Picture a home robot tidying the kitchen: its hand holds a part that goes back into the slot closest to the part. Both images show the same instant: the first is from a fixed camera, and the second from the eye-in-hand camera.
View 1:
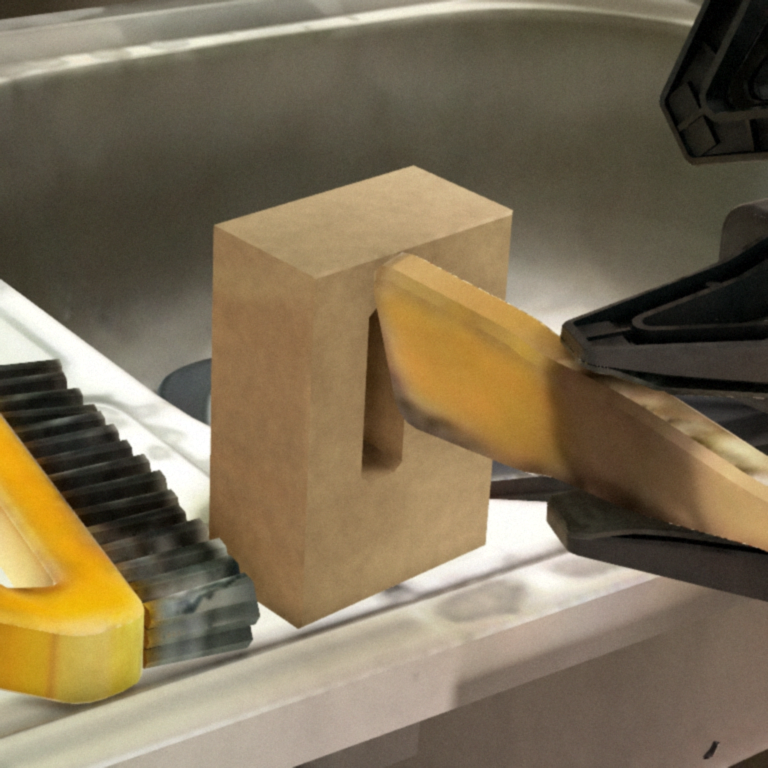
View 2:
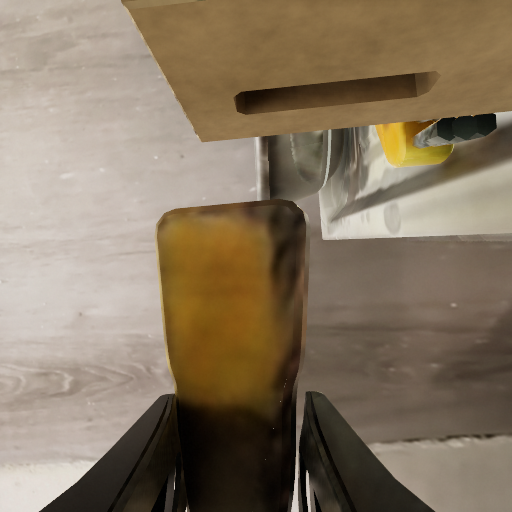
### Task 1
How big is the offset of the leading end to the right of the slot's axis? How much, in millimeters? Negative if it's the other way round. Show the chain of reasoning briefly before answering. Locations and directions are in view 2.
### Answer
Leading end at (228, 205), slot at (333, 94)
Gap along the axis ≈ 16.5 mm
Pushed straight in, it lands at (223, 133)
Its miss has a component of 112.8 px to the left
Scale that way ≈ 4.84 px/mm
Offset = 112.8 / 4.84 = 23.3 mm
Answer: -23.3
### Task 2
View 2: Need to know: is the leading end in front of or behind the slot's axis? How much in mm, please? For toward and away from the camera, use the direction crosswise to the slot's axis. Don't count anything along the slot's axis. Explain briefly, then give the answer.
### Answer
View 2: leading end at (228, 205), slot at (333, 94)
View 1: leading end at (394, 333), slot at (385, 391)
Let g be the gap along the axis, d the offset away from view 2's camera, and s the offset to the right in view 2
s ≈ -23.3 mm
In view 2 it looks 19.3 mm out along the axis: 0.92 g + 0.39 d + 0.05 s = 19.3
In view 1 it looks -3.6 mm out along the axis: 0.77 g - 0.51 d + 0.39 s = -3.6
Solving: g = 16.3 mm, d = 13.9 mm
Answer: Behind, 13.9 mm
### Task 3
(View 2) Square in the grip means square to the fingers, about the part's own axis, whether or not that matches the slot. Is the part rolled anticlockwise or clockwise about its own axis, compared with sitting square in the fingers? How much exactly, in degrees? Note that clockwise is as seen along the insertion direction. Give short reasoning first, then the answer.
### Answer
Across its leading end, its midline runs from (166, 211) to (296, 198)
Square in the fingers, that would run from (159, 208) to (297, 202)
So it's rolled about 18° anticlockwise
Answer: Anticlockwise, 18°
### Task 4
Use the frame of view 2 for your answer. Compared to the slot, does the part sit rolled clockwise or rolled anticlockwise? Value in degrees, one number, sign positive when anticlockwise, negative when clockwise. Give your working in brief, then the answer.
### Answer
Across its leading end, its midline runs from (166, 211) to (296, 198)
Matched to the slot, that would run from (160, 208) to (298, 201)
So it's rolled about 14° anticlockwise
Answer: +14
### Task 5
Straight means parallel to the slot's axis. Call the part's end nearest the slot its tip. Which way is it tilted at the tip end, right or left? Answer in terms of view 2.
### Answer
right
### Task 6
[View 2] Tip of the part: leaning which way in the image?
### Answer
Right
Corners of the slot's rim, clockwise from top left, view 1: (369, 309), (411, 295), (401, 469), (360, 485)
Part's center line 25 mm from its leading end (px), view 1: (493, 380)
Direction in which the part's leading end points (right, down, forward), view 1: [-0.67, -0.33, 0.66]
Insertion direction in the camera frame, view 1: [-0.67, -0.37, 0.64]
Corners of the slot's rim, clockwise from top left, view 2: (232, 92), (445, 69), (425, 96), (238, 115)
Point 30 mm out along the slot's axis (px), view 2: (349, 251)
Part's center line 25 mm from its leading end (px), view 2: (233, 318)
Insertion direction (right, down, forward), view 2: [-0.08, -0.99, 0.08]
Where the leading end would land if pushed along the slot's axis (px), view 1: (333, 301)
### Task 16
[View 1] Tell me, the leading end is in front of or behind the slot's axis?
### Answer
In front
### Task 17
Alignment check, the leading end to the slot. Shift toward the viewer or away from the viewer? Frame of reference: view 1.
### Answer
Away
